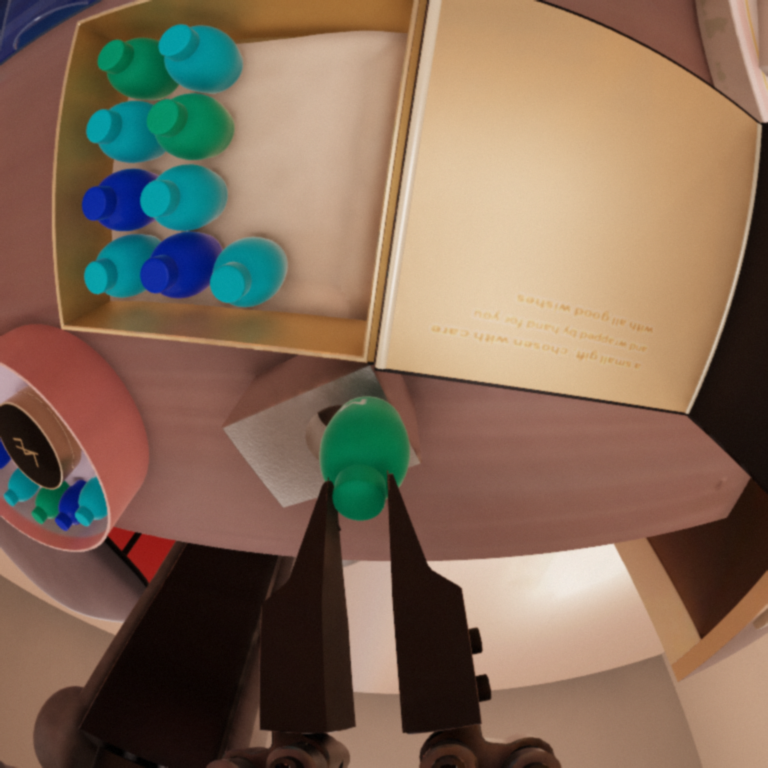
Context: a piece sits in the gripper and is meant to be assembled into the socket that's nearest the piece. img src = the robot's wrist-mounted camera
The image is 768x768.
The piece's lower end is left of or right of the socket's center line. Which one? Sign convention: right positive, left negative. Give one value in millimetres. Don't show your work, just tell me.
+7.7

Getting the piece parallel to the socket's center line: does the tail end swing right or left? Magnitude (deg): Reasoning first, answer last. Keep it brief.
Leading end at (368,426)
30 mm back along its center line: (361,477)
If it were straight, that would be at (363,485)
The difference has a component of 3.2 px left
At about 3.69 px/mm, that's 3.2 / 3.69 = 0.9 mm
Its tail end leans asin(0.9 / 30) = 2° that way, so its leading end points right
Answer: Right, 2°

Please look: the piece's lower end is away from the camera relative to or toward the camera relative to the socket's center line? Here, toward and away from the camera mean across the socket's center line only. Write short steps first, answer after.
Leading end at (368,426), socket at (344,439)
Gap along the axis ≈ 10.0 mm
Pushed straight in, it lands at (369,411)
Its miss has a component of 31.3 px toward the camera
Scale that way ≈ 2.25 px/mm
Offset = 31.3 / 2.25 = 13.9 mm
Answer: Toward

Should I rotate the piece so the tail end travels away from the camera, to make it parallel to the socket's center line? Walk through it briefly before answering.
Leading end at (368,426)
30 mm back along its center line: (361,477)
If it were straight, that would be at (363,485)
The difference has a component of 8.1 px toward the camera
At about 2.73 px/mm, that's 8.1 / 2.73 = 3.0 mm
Its tail end leans asin(3.0 / 30) = 6° that way, so its leading end points away from the camera
Answer: Yes
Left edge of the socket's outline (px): (305,434)
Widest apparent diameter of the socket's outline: 80 px
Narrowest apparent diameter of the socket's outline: 65 px
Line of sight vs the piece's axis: 27°
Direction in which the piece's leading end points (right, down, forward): [0.02, -0.35, 0.93]
